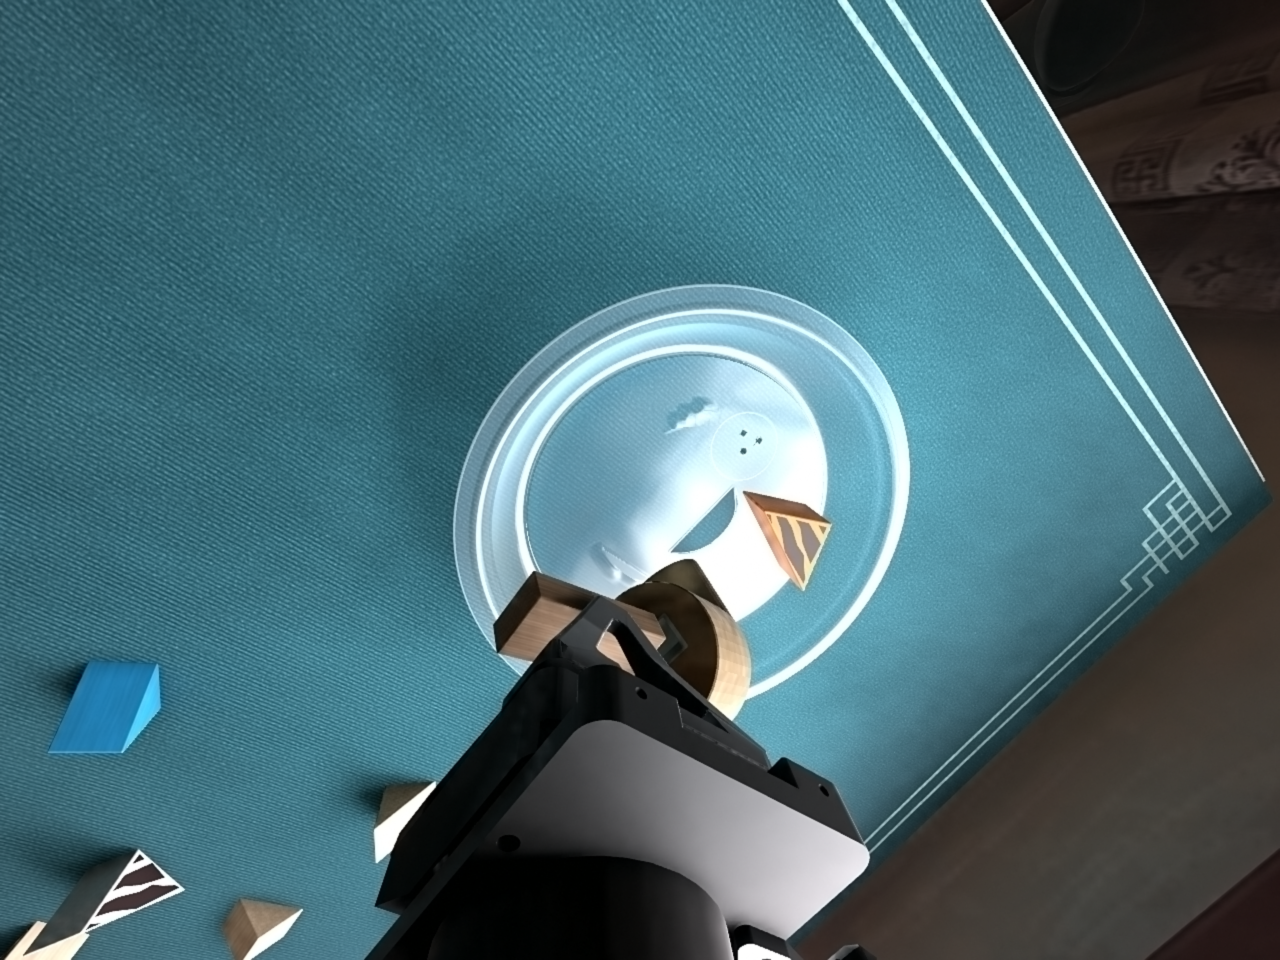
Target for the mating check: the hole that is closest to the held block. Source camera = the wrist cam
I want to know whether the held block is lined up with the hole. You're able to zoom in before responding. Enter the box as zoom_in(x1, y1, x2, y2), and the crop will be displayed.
zoom_in(450, 520, 710, 780)
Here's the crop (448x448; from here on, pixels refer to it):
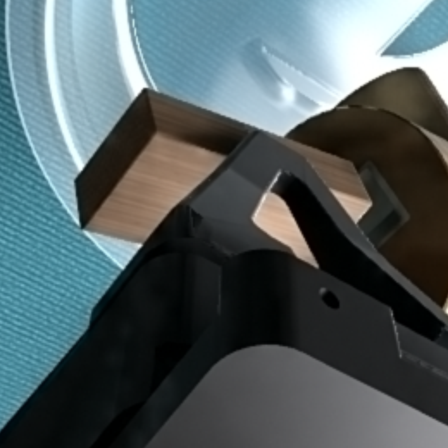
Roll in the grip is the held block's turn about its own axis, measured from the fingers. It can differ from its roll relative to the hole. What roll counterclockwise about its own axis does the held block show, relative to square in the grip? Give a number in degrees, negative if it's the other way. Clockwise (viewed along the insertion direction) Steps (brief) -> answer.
Across its leading end, its midline runs from (294, 262) to (363, 181)
Square in the fingers, that would run from (294, 262) to (363, 181)
So it's rolled about 0°
=> 0
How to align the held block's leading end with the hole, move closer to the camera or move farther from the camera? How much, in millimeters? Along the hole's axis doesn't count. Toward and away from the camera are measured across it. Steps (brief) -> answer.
Leading end at (328, 222), hole at (341, 233)
Gap along the axis ≈ 6.8 mm
Pushed straight in, it lands at (342, 226)
Its miss has a component of 0.8 px farther from the camera
Scale that way ≈ 3.58 px/mm
Offset = 0.8 / 3.58 = 0.2 mm
=> Closer, 0.2 mm
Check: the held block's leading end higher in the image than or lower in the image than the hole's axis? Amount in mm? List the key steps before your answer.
Leading end at (328, 222), hole at (341, 233)
Gap along the axis ≈ 6.8 mm
Pushed straight in, it lands at (342, 226)
Its miss has a component of 6.9 px up in the image
Scale that way ≈ 4.33 px/mm
Offset = 6.9 / 4.33 = 1.6 mm
=> Higher, 1.6 mm
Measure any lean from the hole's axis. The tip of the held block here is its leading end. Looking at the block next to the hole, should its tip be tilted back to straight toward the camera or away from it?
Its tip should be tilted back away from the camera.
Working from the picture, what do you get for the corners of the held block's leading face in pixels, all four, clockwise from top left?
(352, 160), (374, 204), (303, 286), (286, 239)
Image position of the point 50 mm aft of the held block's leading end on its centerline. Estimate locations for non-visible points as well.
(150, 168)
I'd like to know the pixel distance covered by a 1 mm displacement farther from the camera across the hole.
3.6
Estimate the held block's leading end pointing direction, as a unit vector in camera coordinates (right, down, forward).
[0.73, 0.40, 0.54]
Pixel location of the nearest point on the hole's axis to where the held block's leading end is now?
(327, 229)
